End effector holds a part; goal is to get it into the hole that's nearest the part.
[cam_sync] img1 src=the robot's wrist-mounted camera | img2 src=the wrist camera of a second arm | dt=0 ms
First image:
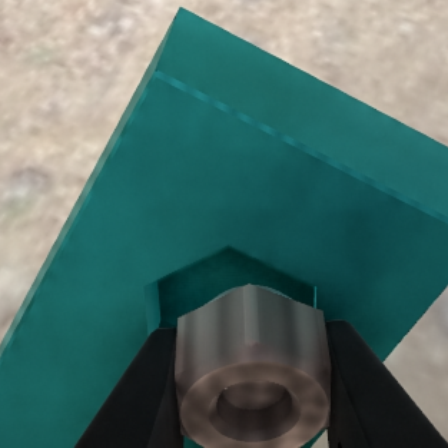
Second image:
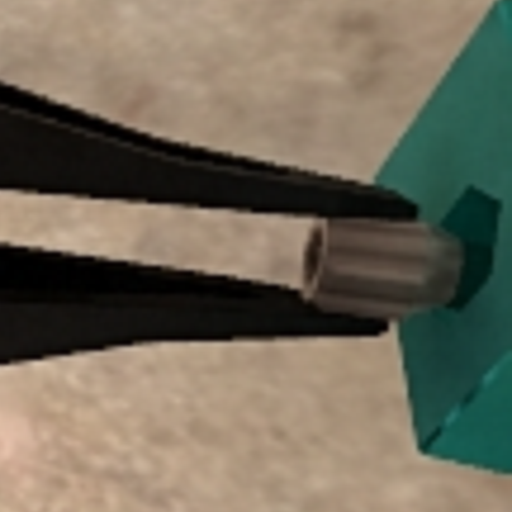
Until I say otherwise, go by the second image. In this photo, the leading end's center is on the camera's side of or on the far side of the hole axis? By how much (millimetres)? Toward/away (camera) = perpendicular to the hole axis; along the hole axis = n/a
camera's side, 1.4 mm
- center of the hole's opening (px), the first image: (230, 325)
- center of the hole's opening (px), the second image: (458, 255)
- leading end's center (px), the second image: (449, 271)
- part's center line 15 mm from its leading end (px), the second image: (317, 255)
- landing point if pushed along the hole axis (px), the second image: (456, 272)
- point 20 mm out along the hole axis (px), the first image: (217, 441)
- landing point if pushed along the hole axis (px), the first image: (250, 315)
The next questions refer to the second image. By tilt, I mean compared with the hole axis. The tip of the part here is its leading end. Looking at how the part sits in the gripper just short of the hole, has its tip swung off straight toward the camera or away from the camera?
Its tip has swung 5° toward the camera.
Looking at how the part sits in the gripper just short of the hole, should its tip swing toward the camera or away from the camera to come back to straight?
Its tip should swing 5° away from the camera.
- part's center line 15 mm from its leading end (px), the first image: (254, 408)
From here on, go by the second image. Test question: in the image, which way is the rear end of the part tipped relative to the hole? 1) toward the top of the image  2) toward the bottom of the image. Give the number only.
2
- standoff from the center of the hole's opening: 0.8 mm
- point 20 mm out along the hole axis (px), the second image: (289, 228)
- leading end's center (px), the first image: (250, 319)
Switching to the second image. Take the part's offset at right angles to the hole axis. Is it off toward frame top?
No
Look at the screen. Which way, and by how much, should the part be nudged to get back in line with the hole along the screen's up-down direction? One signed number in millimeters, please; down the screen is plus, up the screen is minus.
-3.2 mm
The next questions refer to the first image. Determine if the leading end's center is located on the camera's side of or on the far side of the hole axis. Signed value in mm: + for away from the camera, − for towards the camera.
-2.3
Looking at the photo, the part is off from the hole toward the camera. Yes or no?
Yes
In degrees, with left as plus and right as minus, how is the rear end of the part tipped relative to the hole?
-6°
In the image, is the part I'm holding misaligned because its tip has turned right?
No
